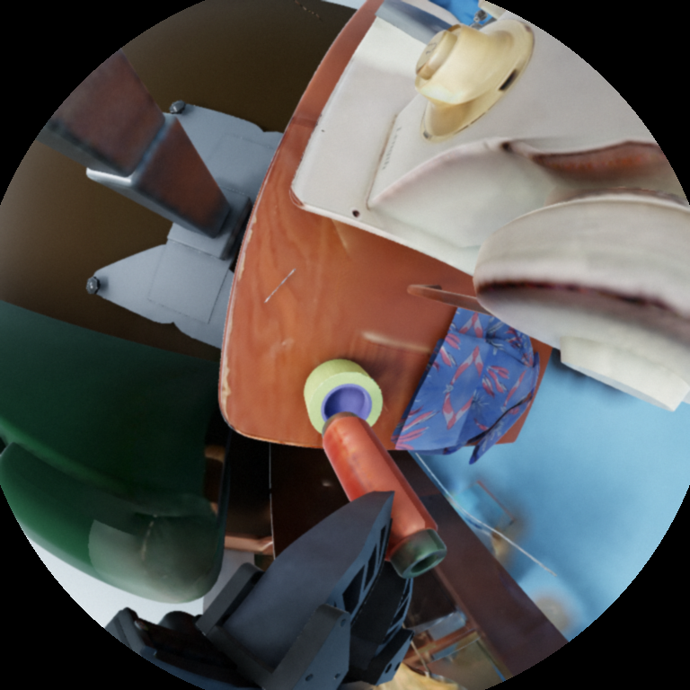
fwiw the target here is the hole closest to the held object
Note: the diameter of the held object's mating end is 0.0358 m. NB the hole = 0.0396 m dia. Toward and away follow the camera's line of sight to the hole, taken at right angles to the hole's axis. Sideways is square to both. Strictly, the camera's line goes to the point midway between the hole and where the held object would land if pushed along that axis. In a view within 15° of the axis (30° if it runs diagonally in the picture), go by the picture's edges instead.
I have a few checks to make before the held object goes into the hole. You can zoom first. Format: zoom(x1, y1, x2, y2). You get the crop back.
zoom(230, 370, 480, 620)
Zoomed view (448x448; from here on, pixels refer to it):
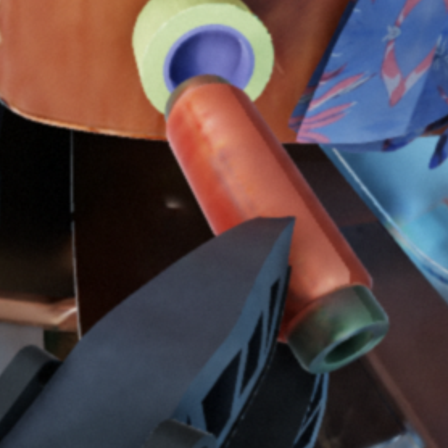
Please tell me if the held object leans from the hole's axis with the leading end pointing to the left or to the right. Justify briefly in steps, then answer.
Leading end at [202, 108]
50 mm back along its center line: [249, 184]
If it were straight, that would be at [240, 188]
The difference has a component of 10.1 px to the right
At about 3.12 px/mm, that's 10.1 / 3.12 = 3.2 mm
Its tail end leans asin(3.2 / 50) = 4° that way, so its leading end points to the left
=> left
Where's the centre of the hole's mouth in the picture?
[210, 68]
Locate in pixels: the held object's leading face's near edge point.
[186, 79]
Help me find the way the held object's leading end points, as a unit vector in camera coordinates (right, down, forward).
[-0.31, -0.21, 0.93]
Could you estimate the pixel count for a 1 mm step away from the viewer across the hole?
1.8
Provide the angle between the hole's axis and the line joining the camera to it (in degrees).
32
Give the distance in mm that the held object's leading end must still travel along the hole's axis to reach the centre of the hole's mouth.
29.7 mm
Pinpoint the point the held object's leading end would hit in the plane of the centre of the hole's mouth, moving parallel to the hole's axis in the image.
[186, 74]
